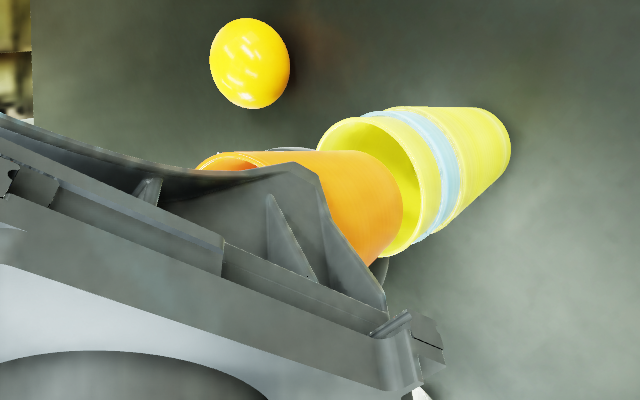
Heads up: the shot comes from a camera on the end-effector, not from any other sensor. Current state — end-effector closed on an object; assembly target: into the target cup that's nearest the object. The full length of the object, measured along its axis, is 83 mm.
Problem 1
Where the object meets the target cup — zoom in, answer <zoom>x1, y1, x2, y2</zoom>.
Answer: <zoom>220, 90, 460, 330</zoom>
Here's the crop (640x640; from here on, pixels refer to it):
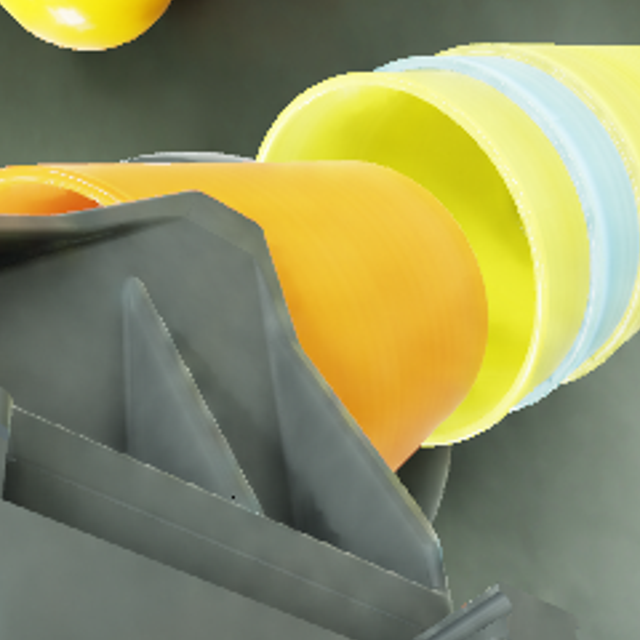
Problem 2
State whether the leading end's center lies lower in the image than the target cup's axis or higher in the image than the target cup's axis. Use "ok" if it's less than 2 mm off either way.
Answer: lower
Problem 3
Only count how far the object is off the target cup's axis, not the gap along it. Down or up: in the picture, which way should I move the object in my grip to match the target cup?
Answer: up
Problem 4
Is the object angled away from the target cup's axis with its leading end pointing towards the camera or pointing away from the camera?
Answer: away
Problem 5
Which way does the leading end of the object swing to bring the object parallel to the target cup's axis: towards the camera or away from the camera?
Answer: towards
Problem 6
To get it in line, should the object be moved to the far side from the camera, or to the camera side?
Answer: To the far side from the camera, 4 mm.
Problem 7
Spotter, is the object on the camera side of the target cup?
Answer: Yes
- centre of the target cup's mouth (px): [382, 265]
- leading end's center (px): [367, 299]
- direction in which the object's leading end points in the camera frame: [0.61, -0.23, 0.76]
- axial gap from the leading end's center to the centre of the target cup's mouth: 12 mm
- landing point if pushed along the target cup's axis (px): [406, 283]
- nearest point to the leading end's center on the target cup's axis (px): [342, 280]
